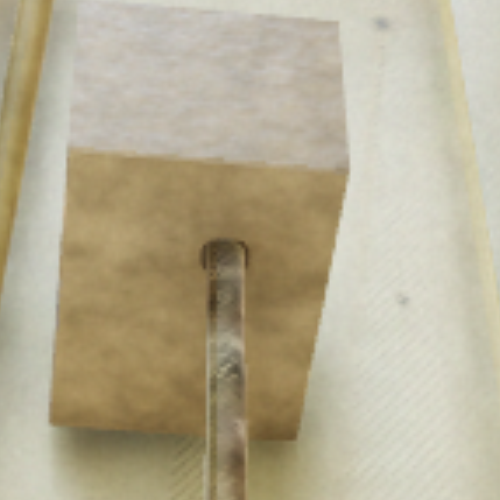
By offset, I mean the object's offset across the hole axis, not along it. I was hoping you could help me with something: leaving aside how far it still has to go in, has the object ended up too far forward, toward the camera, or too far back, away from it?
forward
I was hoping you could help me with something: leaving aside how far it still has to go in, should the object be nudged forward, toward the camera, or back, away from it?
back
